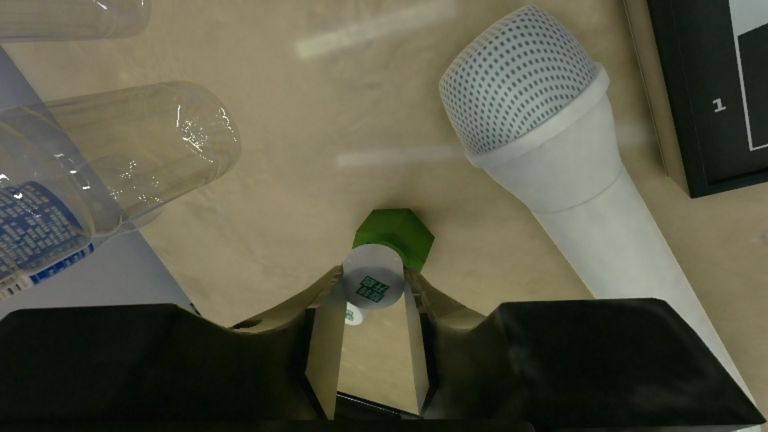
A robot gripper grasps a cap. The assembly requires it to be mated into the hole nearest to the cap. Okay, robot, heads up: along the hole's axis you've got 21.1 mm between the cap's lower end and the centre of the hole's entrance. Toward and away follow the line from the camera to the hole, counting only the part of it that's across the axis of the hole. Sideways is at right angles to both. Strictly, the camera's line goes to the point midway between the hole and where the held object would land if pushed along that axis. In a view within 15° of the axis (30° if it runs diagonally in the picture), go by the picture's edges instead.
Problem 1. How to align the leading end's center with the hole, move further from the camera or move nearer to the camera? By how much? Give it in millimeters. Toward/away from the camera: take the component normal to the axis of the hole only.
further, 15.3 mm
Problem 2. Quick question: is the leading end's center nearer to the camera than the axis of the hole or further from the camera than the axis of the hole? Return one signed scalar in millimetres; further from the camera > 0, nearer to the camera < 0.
-15.3
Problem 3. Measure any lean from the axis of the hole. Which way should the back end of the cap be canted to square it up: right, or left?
It should be canted left.
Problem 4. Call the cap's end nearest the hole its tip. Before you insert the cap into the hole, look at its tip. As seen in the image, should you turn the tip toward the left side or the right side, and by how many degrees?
The right side, 21 degrees
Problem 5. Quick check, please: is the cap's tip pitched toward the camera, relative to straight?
No
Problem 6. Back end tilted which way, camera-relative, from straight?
Toward the camera.
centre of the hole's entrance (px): (384, 262)
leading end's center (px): (372, 266)
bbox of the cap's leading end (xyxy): [342, 243, 402, 287]
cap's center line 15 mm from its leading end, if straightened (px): (359, 287)
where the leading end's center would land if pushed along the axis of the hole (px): (387, 242)
